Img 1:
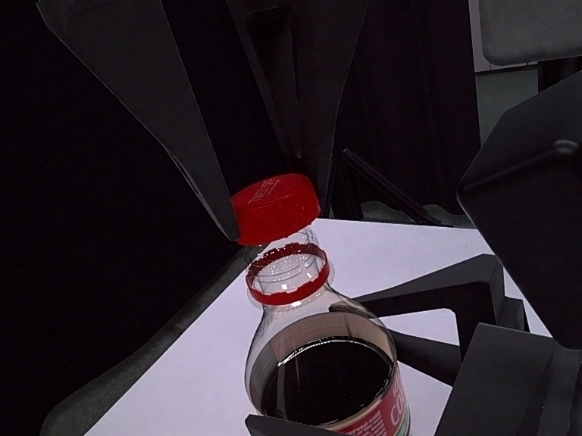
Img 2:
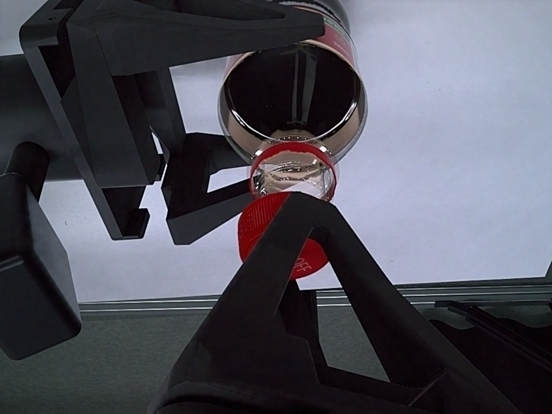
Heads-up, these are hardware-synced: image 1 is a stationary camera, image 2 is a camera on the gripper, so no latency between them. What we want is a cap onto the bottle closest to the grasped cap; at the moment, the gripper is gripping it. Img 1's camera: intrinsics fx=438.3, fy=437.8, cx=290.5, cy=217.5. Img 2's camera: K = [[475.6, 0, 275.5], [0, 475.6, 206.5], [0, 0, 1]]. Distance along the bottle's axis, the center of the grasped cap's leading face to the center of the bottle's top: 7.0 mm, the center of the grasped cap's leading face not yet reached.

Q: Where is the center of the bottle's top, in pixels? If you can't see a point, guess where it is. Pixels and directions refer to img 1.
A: (276, 241)

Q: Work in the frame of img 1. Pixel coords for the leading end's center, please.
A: (277, 223)

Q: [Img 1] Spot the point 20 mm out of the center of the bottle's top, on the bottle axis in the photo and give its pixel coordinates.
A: (258, 190)

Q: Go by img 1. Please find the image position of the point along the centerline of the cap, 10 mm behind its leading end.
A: (267, 196)

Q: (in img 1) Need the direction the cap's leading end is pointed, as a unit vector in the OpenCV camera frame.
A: [0.32, 0.88, 0.34]

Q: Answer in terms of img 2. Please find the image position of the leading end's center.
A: (284, 223)

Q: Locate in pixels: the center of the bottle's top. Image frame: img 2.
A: (293, 207)

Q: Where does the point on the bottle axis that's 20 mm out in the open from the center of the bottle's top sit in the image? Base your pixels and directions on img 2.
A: (293, 252)

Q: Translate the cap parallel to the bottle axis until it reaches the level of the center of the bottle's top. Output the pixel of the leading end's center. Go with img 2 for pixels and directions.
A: (284, 208)

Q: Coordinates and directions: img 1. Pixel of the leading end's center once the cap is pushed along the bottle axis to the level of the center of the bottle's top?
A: (283, 241)

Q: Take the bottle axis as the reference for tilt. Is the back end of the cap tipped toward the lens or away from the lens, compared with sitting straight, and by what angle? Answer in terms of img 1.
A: Away from the lens, 7°

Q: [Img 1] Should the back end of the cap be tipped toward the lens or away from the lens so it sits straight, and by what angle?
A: Toward the lens, 7°

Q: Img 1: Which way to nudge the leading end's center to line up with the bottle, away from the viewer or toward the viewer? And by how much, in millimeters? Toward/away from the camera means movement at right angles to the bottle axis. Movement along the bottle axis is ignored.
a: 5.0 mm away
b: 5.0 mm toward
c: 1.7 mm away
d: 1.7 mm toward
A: c

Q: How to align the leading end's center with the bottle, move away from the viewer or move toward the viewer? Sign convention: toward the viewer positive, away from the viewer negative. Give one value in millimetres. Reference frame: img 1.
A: -1.7

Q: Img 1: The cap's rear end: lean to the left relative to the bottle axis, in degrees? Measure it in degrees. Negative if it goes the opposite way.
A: 1

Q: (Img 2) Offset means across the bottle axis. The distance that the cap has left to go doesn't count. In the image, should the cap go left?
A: No

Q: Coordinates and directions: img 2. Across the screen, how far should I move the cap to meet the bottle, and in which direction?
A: 2.9 mm to the right
